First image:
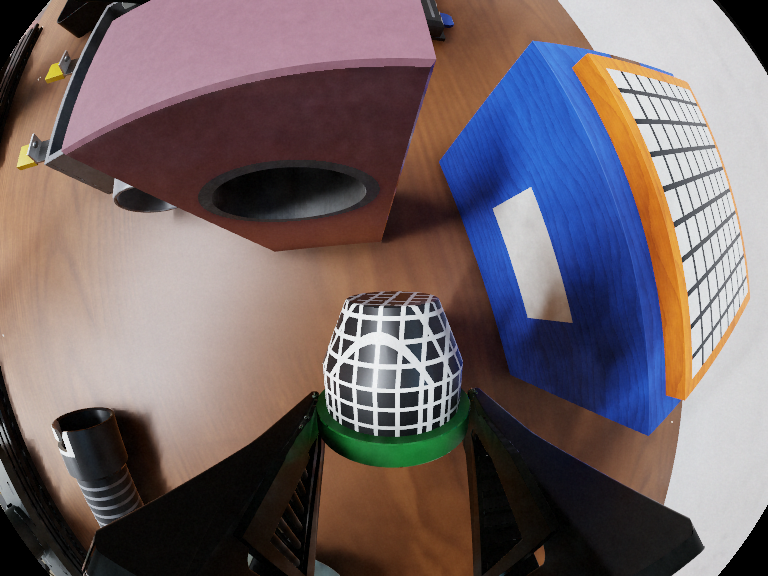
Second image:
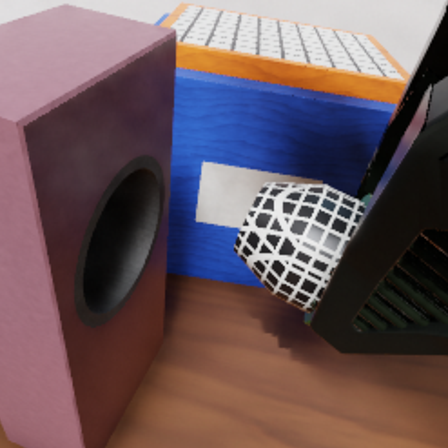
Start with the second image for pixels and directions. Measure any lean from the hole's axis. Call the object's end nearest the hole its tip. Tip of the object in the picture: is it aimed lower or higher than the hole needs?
higher
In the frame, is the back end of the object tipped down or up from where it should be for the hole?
down
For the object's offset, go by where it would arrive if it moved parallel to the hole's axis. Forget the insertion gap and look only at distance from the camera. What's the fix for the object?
Move it toward the camera.
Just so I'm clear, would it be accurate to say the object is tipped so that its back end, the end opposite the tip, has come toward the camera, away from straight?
No
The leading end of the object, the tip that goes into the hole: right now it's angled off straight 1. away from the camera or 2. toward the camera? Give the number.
2
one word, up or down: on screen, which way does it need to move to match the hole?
down
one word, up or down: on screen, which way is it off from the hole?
up
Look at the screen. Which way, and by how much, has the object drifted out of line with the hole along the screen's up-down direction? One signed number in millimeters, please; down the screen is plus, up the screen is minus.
-19.1 mm
